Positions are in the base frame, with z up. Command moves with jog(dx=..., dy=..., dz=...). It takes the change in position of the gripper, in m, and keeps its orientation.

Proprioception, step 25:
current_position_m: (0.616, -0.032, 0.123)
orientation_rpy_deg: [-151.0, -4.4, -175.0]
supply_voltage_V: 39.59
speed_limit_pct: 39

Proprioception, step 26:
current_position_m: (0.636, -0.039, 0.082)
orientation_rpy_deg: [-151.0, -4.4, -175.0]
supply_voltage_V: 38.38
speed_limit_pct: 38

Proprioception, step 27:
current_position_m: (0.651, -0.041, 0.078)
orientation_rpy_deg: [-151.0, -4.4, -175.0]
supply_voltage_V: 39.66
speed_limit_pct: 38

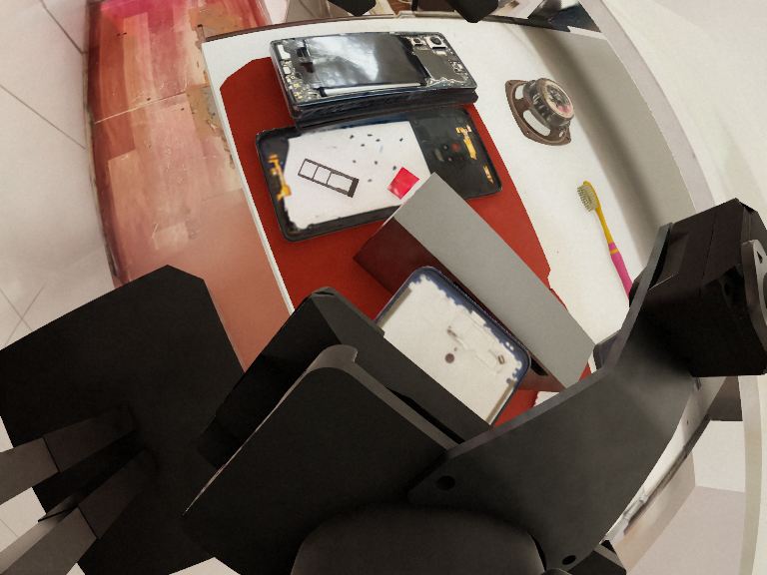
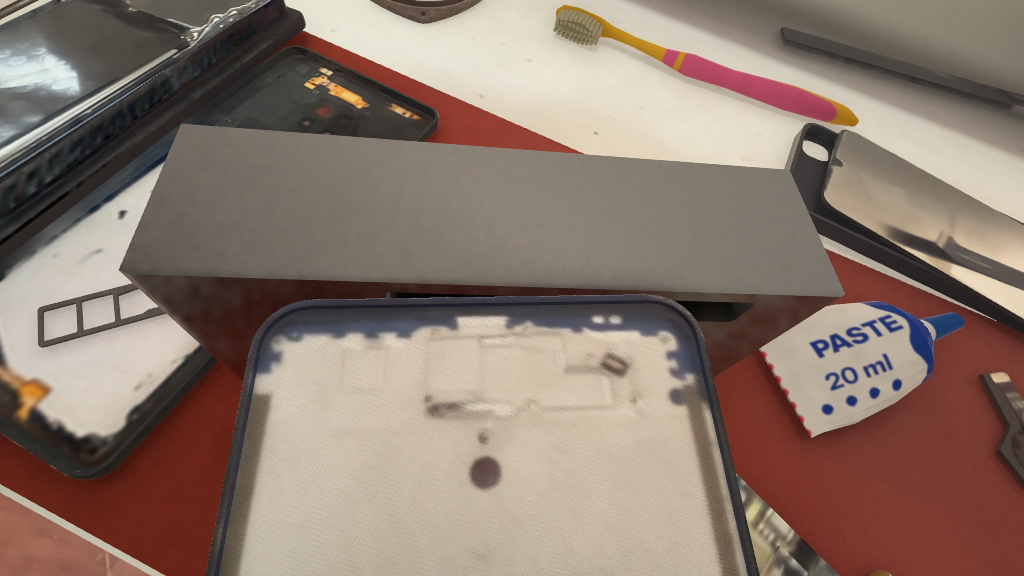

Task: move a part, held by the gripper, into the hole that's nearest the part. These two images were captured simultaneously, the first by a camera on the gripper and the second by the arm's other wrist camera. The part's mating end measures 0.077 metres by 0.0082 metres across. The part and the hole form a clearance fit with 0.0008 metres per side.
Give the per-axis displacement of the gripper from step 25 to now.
(0.035, -0.009, -0.045)
